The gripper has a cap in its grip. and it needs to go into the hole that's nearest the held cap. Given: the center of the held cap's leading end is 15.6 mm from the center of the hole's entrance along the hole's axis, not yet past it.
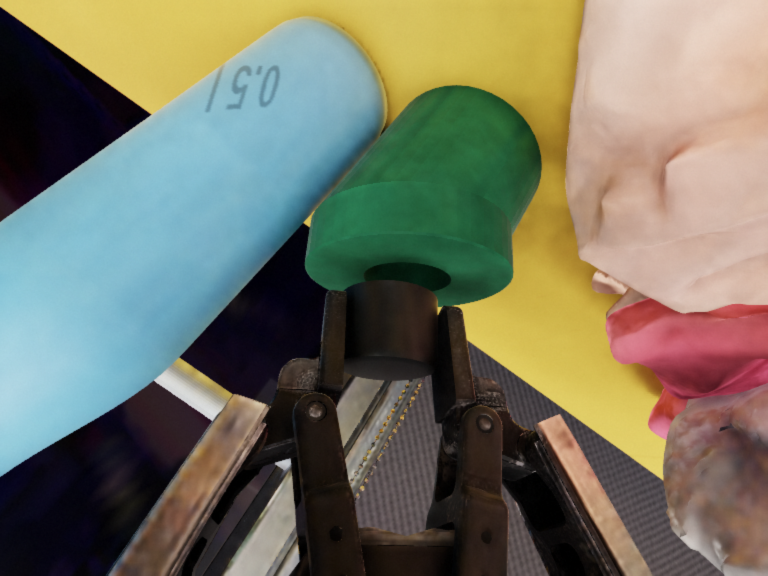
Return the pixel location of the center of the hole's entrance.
(407, 279)
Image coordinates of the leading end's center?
(388, 300)
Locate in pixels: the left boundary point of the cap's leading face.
(340, 298)
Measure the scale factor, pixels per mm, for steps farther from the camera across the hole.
0.8
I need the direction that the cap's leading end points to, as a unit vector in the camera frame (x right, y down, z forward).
[0.05, -0.91, 0.41]
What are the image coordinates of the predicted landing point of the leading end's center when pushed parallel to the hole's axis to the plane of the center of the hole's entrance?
(391, 263)
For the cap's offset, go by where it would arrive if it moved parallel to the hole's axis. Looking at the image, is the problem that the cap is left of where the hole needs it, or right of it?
It's left of it.
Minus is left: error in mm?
-6.9 mm
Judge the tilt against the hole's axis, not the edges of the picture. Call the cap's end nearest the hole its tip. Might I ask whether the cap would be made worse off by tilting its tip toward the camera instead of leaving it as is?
No
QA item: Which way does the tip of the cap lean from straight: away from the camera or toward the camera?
The tip leans 5.4° away from the camera.
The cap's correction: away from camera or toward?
Away from the camera.
